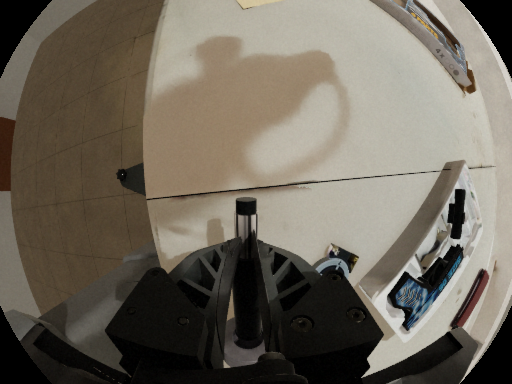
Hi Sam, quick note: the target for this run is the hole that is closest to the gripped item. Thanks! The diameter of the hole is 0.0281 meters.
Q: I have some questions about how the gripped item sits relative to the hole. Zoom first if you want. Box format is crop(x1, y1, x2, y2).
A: crop(180, 244, 320, 384)
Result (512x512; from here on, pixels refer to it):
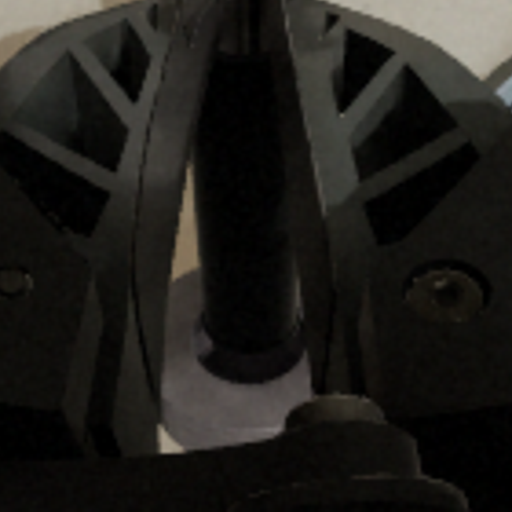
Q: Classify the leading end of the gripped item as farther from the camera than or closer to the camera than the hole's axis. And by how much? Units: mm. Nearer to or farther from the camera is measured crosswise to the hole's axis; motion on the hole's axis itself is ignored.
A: 0.8 mm farther
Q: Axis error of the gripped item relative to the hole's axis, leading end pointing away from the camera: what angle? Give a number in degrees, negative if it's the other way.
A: -5
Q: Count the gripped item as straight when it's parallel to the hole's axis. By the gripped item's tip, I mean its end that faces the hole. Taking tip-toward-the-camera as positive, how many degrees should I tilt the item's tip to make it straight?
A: -5 degrees
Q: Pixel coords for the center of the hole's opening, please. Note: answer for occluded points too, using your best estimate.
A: (248, 337)
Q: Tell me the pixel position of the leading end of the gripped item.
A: (250, 318)
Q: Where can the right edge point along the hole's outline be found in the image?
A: (307, 334)
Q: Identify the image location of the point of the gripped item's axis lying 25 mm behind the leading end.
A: (248, 251)
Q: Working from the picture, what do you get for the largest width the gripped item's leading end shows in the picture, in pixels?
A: 99
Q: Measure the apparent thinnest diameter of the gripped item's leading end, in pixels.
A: 71
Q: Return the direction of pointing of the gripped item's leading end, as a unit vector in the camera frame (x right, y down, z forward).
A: [0.00, 0.98, 0.18]
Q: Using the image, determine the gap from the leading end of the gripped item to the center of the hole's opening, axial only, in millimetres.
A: 8.0
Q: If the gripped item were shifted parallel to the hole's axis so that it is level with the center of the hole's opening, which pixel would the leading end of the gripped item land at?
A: (251, 334)
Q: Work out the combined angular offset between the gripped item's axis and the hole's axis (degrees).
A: 5
